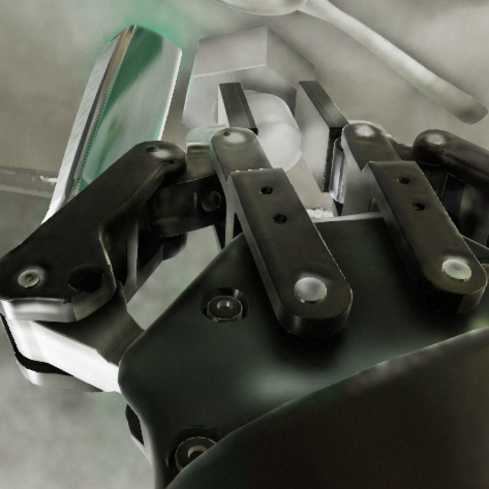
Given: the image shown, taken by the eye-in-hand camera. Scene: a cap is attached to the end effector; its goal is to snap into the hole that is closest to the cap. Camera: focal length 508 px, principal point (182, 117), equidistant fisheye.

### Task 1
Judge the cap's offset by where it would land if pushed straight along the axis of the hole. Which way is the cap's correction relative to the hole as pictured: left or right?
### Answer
Left
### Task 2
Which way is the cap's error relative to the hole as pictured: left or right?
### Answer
Right
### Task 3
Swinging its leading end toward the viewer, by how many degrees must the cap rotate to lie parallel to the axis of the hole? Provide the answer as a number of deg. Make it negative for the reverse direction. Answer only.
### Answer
17
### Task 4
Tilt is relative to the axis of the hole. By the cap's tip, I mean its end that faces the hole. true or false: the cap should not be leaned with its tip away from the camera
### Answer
true
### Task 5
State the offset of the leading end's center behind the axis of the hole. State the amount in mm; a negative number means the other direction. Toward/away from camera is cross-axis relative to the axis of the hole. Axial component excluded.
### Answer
-1.4
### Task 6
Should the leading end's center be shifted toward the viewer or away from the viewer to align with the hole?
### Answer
away
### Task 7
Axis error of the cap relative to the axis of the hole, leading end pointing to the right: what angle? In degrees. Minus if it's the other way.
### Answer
-14
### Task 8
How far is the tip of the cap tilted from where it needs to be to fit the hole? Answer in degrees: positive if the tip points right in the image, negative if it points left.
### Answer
-14°
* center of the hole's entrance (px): (246, 114)
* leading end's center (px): (259, 121)
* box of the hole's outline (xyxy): [211, 89, 281, 136]
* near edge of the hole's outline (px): (247, 89)
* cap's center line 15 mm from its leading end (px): (269, 145)
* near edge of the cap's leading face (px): (258, 93)
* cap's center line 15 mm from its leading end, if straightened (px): (257, 155)
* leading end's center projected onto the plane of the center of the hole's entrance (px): (259, 112)
